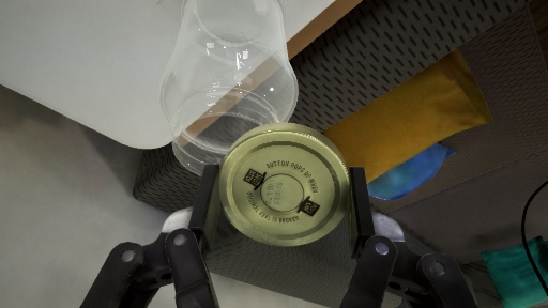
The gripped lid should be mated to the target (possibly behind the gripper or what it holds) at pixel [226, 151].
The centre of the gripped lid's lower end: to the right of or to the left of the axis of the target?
right

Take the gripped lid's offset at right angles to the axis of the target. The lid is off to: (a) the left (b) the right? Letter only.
b

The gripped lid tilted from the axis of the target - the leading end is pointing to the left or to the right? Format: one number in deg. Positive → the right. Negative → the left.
8

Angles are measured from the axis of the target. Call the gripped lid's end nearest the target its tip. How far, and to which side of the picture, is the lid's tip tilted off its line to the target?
8° to the right

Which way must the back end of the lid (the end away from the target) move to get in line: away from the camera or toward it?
Away from the camera

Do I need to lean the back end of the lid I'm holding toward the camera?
No.
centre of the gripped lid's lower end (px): (283,183)
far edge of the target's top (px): (229,181)
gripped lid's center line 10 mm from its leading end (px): (282,192)
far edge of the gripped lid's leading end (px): (278,234)
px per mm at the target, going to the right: 1.8
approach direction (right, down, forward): [-0.05, -0.76, 0.65]
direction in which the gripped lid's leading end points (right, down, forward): [0.08, -0.40, 0.91]
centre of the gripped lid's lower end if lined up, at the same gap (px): (224,185)
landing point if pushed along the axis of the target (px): (280,149)
